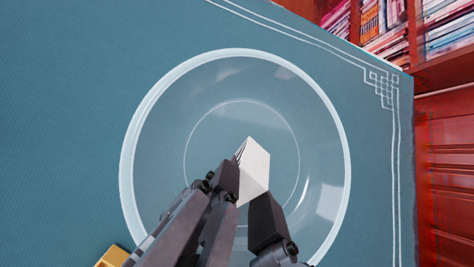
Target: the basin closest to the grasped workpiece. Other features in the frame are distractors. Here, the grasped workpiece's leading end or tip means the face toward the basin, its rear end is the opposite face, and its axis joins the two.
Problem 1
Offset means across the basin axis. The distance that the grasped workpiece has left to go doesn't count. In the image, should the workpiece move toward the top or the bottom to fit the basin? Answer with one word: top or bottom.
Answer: top

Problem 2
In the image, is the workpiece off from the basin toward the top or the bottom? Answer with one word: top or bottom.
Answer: bottom

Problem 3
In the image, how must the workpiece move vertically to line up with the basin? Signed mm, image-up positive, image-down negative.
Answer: +13.2 mm

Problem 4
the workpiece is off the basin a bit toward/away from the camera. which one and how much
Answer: toward, 21.7 mm
